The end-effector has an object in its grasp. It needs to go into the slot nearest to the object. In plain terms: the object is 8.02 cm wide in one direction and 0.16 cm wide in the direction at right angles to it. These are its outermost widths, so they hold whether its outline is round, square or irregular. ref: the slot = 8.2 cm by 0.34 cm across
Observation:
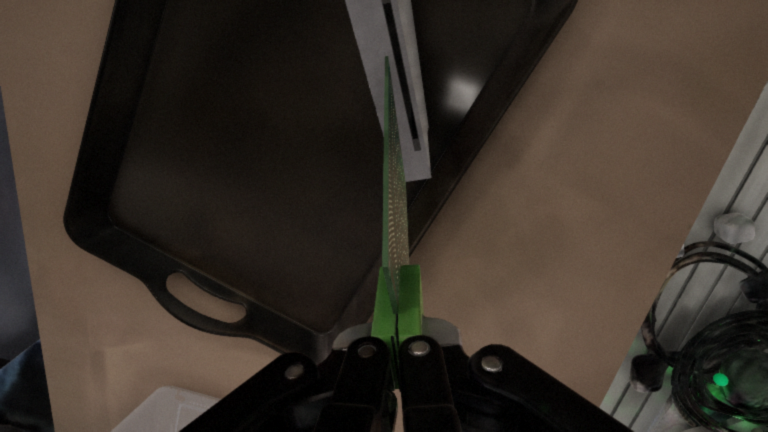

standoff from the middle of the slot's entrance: 22.1 mm
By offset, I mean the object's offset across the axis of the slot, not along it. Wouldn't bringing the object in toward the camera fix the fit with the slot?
Yes
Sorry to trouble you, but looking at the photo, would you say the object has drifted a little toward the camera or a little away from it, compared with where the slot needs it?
away
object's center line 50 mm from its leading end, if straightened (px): (398, 198)
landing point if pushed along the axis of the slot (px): (396, 103)
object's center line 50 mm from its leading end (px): (398, 193)
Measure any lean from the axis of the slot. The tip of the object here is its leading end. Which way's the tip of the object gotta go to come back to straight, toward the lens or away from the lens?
Toward
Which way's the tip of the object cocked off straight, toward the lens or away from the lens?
Away
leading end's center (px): (396, 128)
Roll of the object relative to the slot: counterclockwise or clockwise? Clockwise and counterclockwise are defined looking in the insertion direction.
clockwise
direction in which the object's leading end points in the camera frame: [0.01, -0.72, 0.69]
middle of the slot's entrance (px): (403, 80)
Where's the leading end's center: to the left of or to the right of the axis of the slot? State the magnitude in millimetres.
left, 4.0 mm
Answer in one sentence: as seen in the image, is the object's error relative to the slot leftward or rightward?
Its error is leftward.
